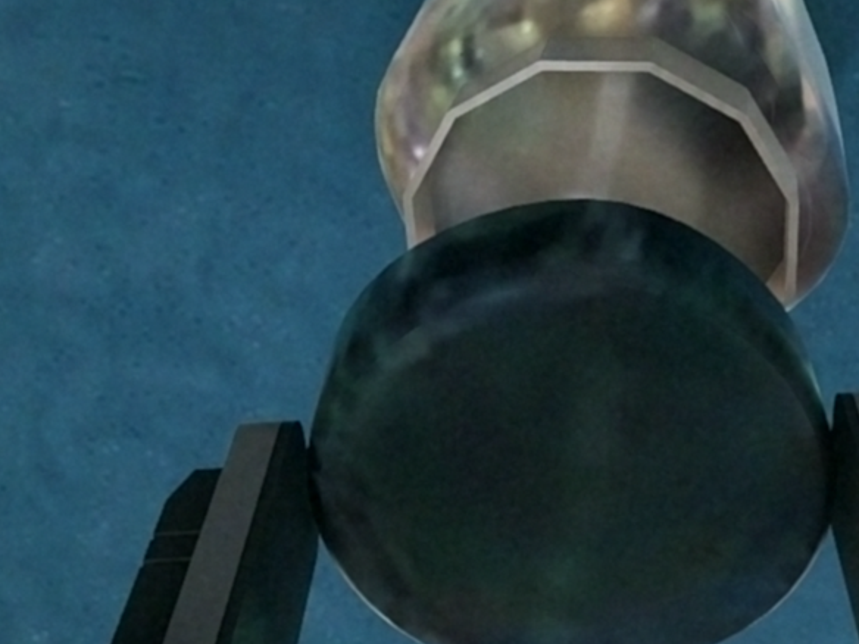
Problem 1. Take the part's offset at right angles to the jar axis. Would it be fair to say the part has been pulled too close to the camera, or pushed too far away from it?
pushed
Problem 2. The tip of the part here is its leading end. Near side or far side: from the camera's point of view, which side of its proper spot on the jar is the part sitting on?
Far side
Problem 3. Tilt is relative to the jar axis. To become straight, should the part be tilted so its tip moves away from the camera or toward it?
It should be tilted so its tip moves away from the camera.
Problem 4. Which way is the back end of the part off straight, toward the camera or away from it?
Away from the camera, by 2°.
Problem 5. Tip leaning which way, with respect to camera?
Toward the camera.
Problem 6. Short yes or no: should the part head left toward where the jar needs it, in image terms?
Yes
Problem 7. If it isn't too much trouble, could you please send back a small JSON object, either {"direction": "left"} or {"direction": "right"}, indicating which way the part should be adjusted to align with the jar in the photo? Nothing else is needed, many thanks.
{"direction": "left"}
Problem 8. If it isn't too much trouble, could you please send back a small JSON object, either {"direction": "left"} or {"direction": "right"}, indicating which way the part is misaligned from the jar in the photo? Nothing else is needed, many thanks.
{"direction": "right"}
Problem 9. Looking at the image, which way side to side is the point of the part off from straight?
Left
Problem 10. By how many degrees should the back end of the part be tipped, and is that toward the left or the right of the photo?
8°, toward the left.
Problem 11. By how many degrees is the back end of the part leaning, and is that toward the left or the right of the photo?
8°, toward the right.
